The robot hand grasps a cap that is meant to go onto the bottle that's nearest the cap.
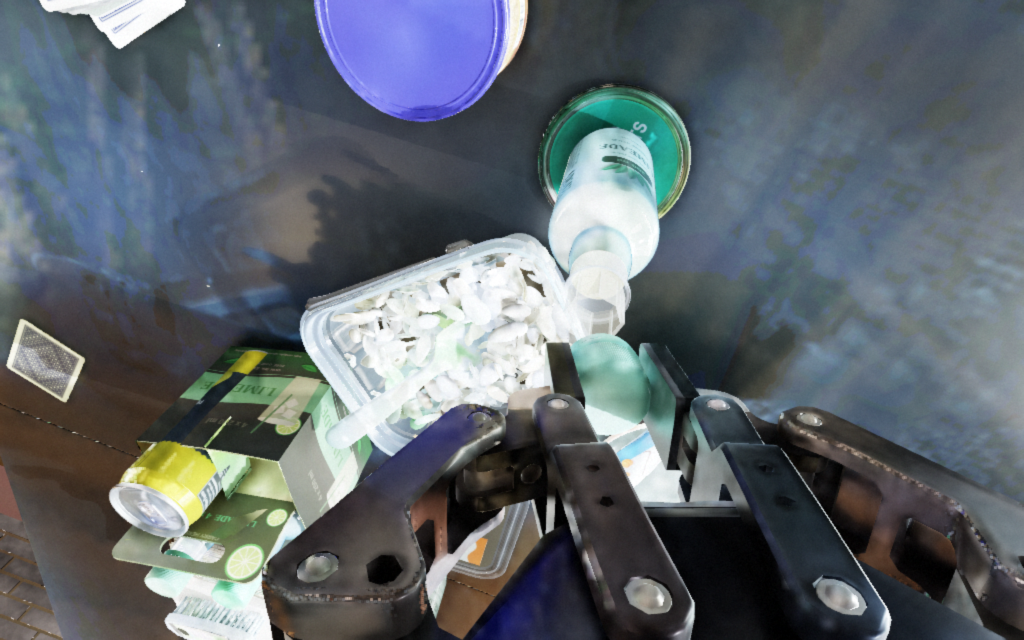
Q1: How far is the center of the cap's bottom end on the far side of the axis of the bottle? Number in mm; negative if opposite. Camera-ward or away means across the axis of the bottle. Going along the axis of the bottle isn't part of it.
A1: 9.3
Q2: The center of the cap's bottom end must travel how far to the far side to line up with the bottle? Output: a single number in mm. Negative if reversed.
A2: -9.3
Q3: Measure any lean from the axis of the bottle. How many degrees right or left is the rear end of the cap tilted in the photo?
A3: 11° right.
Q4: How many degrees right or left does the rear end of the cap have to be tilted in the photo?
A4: 11° left.
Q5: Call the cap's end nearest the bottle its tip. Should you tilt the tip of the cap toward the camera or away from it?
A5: toward
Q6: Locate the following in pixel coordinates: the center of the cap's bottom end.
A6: [598, 368]
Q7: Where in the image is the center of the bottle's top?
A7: [593, 318]
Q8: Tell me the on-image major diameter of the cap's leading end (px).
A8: 77 px
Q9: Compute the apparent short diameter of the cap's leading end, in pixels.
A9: 68 px
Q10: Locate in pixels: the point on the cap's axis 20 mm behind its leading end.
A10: [609, 398]
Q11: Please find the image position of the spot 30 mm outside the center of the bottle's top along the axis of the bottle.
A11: [587, 374]
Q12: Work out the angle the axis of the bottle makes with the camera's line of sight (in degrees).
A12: 34 deg
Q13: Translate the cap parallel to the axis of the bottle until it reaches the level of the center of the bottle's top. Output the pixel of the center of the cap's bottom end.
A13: [600, 341]
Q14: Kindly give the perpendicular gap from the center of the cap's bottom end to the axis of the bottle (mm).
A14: 9.9 mm
